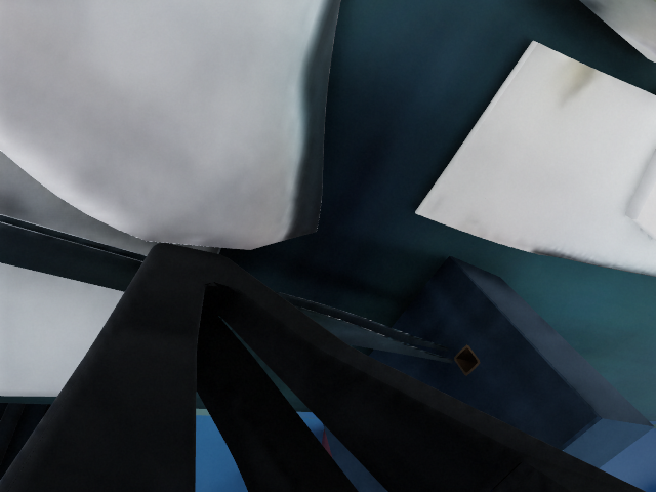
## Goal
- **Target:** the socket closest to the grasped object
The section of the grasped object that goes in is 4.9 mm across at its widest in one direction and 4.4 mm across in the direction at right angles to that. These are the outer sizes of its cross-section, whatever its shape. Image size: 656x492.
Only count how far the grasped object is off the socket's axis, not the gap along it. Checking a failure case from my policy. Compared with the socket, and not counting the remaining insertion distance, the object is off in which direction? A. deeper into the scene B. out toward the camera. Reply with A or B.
A

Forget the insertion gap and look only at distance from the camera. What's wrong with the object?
Too far from the camera.

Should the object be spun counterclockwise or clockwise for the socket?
Counterclockwise

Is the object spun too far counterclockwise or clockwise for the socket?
Clockwise

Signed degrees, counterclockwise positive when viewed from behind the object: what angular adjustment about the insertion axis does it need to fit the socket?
+14

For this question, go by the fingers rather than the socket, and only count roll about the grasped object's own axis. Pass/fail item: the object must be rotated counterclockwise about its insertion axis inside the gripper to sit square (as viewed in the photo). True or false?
True

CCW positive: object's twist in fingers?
-18°

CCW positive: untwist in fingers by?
+18°
